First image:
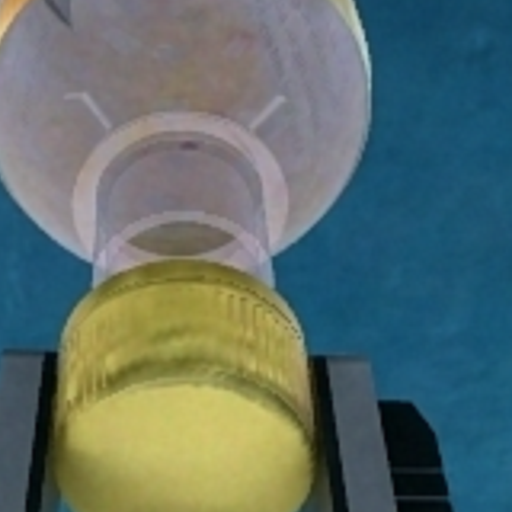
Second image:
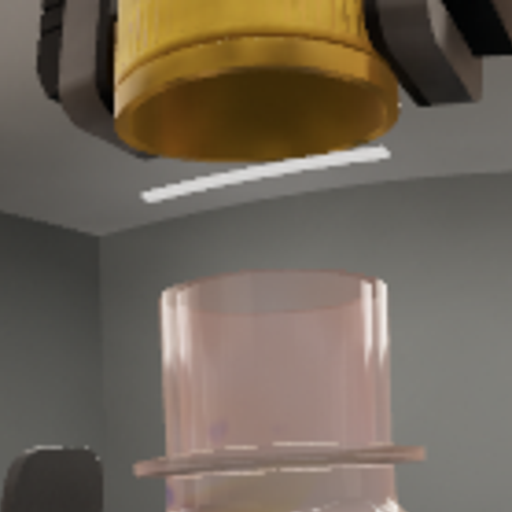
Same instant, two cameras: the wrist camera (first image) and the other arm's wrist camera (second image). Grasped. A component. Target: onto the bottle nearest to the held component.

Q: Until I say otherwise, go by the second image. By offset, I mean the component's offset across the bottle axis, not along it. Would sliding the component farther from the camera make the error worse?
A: No
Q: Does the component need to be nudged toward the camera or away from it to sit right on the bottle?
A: Away from it
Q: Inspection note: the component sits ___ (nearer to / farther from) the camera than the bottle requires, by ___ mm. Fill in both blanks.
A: Nearer to, 4.1 mm
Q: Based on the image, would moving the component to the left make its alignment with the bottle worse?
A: Yes
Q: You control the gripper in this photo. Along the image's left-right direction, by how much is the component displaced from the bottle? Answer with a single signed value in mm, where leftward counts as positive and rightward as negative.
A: +1.4 mm
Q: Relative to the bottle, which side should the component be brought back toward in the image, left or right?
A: Right
